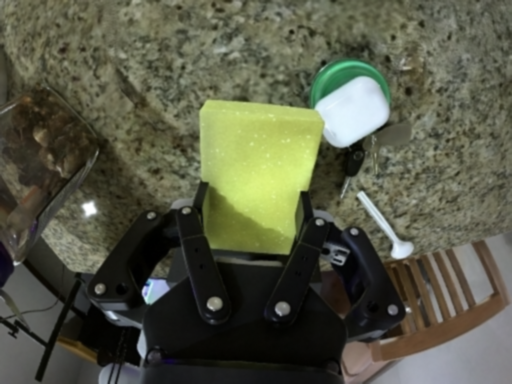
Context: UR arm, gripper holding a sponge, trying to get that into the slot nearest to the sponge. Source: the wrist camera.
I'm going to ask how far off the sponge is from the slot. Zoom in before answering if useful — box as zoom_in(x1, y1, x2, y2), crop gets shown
zoom_in(140, 60, 440, 360)
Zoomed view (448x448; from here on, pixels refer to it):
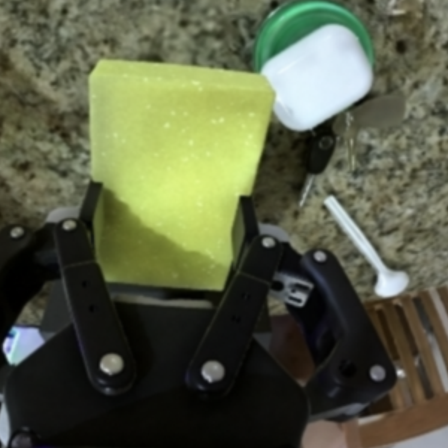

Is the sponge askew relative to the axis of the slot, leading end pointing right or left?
left

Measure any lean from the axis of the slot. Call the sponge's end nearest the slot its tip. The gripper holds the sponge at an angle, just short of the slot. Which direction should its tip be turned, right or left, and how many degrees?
Right, 9.1 degrees

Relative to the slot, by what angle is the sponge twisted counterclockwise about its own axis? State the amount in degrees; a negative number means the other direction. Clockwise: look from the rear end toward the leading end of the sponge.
0.7

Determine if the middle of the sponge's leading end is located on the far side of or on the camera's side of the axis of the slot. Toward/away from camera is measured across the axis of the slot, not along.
camera's side

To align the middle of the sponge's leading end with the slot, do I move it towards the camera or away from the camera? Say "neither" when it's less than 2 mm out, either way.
away

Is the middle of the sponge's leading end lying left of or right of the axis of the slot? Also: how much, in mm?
right, 12 mm

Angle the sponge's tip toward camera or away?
toward

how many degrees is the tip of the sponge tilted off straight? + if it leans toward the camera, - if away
-3.1°
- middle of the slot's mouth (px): (147,307)
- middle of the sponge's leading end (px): (162,273)
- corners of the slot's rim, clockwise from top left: (96,292), (204,291), (205,323), (89,322)
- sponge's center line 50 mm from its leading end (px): (169,204)
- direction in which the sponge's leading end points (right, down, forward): [-0.09, 0.78, 0.62]
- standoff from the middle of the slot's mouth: 37 mm
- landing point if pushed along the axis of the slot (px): (168,311)
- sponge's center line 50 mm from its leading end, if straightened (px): (151,203)
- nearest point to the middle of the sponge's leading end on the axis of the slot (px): (139,269)
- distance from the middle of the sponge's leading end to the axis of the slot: 14 mm
